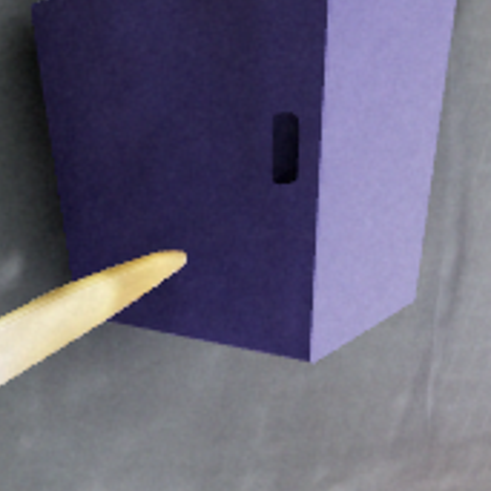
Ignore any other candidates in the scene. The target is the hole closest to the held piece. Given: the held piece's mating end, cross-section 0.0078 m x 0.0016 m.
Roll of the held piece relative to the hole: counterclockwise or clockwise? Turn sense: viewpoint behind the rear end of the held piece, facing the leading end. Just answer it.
Clockwise
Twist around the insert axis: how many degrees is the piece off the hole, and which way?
23°, clockwise
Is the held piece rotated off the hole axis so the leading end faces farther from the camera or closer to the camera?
Closer
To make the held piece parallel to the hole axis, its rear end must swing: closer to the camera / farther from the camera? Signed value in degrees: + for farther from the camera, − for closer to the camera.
-10
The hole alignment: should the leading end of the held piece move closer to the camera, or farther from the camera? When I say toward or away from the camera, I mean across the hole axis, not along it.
Farther
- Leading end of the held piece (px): (188,254)
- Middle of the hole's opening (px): (285,149)
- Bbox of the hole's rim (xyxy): [271, 112, 299, 184]
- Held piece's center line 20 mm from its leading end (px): (45,329)
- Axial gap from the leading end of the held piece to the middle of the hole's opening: 27.8 mm
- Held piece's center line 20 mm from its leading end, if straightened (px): (61,327)
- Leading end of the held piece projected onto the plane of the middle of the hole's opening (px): (351,161)
